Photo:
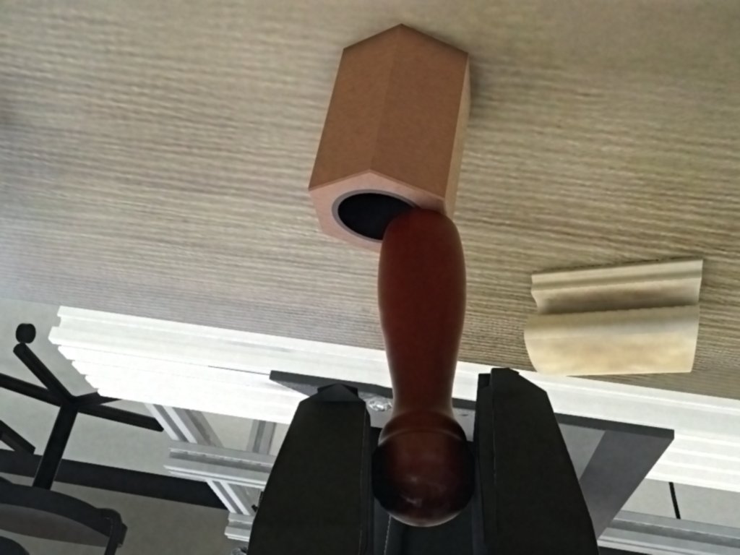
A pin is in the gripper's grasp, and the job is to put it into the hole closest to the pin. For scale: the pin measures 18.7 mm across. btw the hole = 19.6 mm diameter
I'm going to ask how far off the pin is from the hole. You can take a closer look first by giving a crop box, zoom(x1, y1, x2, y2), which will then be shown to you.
zoom(230, 100, 660, 530)
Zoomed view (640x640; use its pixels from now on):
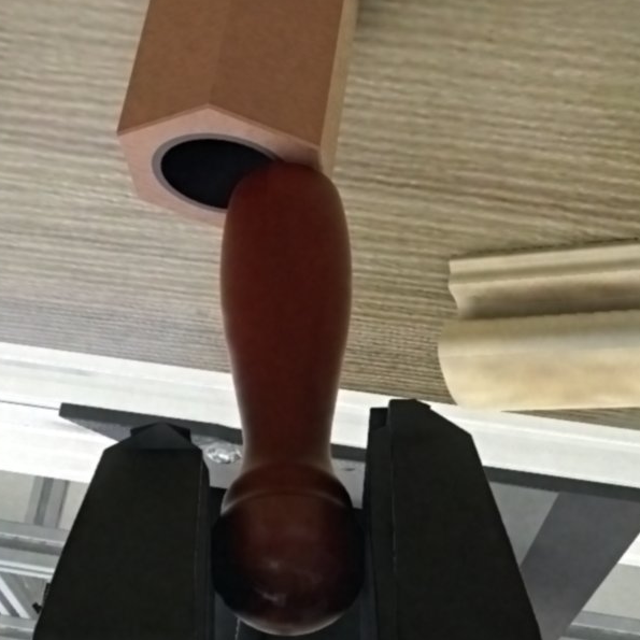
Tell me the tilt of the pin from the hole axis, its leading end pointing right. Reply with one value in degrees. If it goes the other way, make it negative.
-5.7
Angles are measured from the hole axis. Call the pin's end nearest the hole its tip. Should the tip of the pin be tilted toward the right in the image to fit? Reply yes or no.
yes
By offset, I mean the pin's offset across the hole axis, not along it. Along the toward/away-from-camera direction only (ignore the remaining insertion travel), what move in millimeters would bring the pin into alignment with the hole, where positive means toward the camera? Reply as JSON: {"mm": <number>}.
{"mm": -1.4}
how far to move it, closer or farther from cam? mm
farther, 1.4 mm
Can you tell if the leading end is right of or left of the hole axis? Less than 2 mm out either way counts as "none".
Right
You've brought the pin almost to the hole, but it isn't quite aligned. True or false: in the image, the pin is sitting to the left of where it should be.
False
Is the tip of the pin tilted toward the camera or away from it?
away
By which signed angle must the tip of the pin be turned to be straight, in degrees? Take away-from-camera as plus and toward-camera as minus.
-20.6°
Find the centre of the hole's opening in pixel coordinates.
(223, 175)
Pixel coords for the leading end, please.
(285, 204)
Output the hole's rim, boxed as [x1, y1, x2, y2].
[160, 138, 286, 209]
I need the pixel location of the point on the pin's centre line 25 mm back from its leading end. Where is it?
(286, 319)
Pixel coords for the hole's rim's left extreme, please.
(160, 164)
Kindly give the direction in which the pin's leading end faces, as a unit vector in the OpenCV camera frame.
[0.04, -0.66, 0.75]
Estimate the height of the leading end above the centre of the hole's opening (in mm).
3.8
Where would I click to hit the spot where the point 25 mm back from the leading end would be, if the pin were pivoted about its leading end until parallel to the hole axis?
(259, 353)
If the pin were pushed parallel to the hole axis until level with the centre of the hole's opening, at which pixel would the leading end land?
(289, 182)
